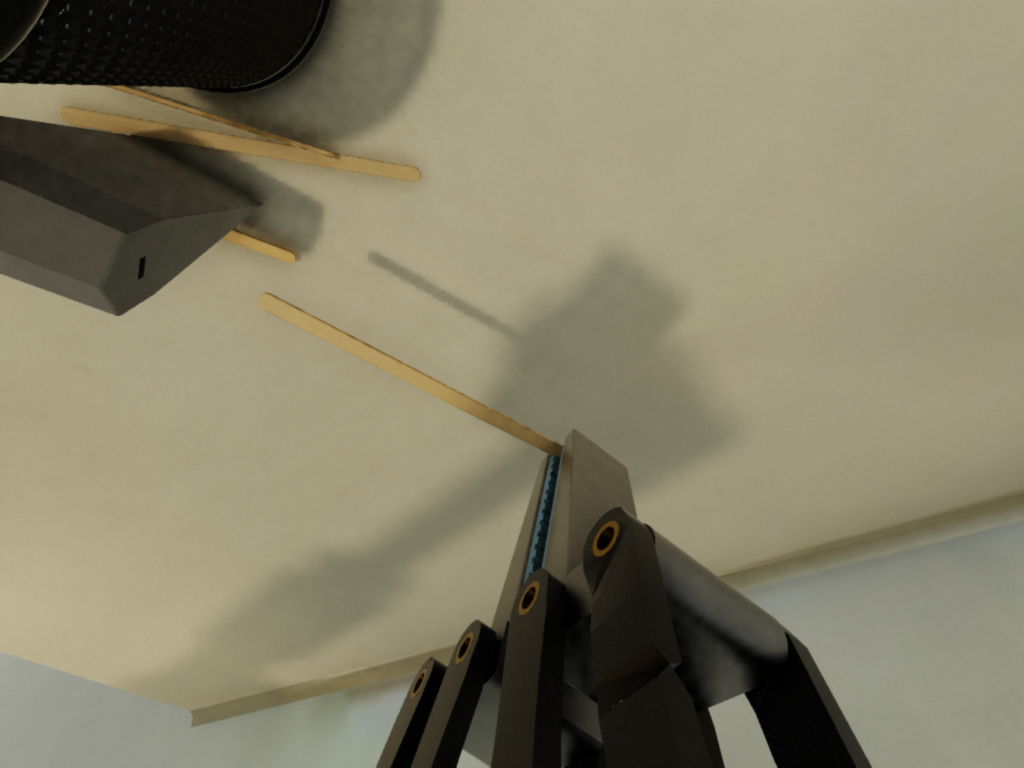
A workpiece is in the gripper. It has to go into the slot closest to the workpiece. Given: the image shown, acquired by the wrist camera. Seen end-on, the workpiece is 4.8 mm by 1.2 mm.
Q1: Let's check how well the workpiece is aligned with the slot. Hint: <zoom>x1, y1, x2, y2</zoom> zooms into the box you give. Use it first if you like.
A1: <zoom>120, 180, 440, 500</zoom>
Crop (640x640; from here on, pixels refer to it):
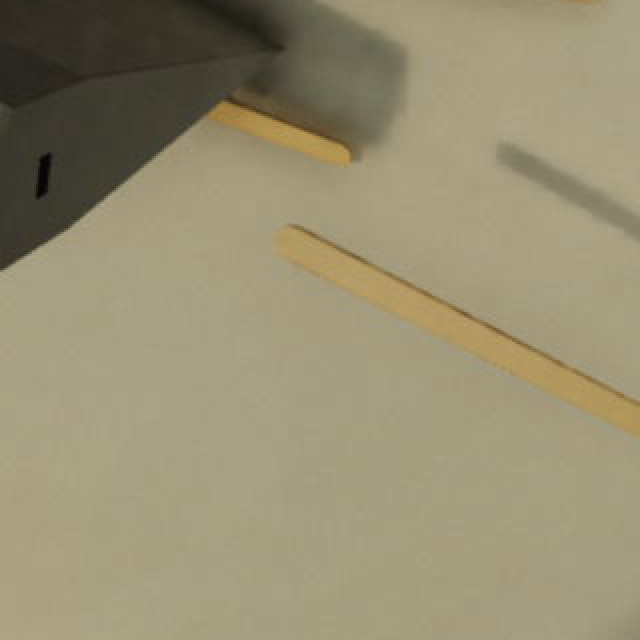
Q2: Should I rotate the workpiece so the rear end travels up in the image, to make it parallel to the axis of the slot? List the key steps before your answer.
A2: Leading end at (277, 234)
50 mm back along its center line: (619, 410)
If it were straight, that would be at (628, 384)
The difference has a component of 27.7 px down in the image
At about 6.53 px/mm, that's 27.7 / 6.53 = 4.2 mm
Its rear end leans asin(4.2 / 50) = 5° that way, so its leading end points up in the image
Answer: Yes
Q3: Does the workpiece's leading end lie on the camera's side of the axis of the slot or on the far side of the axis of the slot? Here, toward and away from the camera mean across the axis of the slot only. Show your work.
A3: Leading end at (277, 234), slot at (43, 175)
Gap along the axis ≈ 22.1 mm
Pushed straight in, it lands at (75, 148)
Its miss has a component of 16.4 px away from the camera
Scale that way ≈ 4.46 px/mm
Offset = 16.4 / 4.46 = 3.7 mm
Answer: Far side
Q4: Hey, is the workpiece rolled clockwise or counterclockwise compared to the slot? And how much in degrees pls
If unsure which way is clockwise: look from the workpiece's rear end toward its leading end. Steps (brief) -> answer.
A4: Across its leading end, its midline runs from (270, 249) to (283, 219)
Matched to the slot, that would run from (272, 248) to (281, 220)
So it's rolled about 9° clockwise
Answer: Clockwise, 9°
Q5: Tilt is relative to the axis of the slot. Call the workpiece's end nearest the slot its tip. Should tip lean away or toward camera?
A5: toward
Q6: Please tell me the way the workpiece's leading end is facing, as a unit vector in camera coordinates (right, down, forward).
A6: [-0.83, -0.46, -0.32]
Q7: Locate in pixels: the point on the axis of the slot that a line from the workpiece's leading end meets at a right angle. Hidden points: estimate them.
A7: (255, 262)
